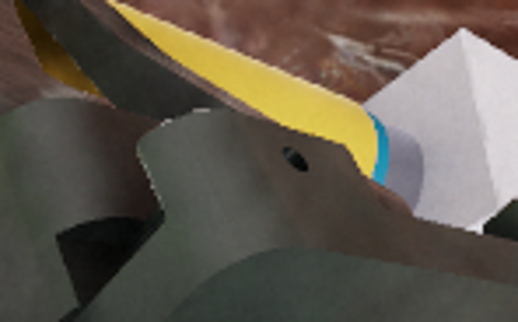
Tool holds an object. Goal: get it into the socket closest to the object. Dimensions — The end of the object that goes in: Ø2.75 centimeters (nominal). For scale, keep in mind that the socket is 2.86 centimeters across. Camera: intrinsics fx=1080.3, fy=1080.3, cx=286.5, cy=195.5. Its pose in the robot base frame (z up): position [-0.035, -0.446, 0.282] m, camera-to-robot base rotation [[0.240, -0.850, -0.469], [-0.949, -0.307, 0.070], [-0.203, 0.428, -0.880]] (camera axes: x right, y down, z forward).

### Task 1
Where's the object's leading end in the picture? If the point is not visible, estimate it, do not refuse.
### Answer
(344, 176)

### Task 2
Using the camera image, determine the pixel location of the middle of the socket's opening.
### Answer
(372, 191)

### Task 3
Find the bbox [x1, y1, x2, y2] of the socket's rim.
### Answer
[324, 126, 424, 259]

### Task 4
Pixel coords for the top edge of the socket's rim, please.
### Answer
(401, 127)

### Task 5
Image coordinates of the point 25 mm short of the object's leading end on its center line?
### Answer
(244, 130)

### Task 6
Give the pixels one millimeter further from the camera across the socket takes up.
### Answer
3.1

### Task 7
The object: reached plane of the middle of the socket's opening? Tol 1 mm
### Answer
No

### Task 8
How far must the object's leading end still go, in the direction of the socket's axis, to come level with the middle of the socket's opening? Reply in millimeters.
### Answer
10.8 mm

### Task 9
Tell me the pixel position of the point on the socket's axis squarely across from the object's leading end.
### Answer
(332, 174)

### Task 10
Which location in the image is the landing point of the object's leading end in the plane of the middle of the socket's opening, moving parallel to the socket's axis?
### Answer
(383, 194)

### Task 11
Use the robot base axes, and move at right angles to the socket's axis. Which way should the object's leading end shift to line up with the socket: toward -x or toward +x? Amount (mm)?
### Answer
1.5 mm -x

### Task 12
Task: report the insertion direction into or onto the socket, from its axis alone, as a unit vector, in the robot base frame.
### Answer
[-0.35, -0.78, -0.51]

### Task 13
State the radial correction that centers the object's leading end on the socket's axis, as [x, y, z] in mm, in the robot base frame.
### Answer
[-1.5, 2.3, -2.6]

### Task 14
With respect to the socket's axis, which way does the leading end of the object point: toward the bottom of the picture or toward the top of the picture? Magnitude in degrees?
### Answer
0°

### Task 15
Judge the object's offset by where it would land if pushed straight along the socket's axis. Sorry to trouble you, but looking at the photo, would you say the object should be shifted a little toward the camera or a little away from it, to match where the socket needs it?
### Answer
away

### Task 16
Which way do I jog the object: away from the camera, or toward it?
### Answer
away
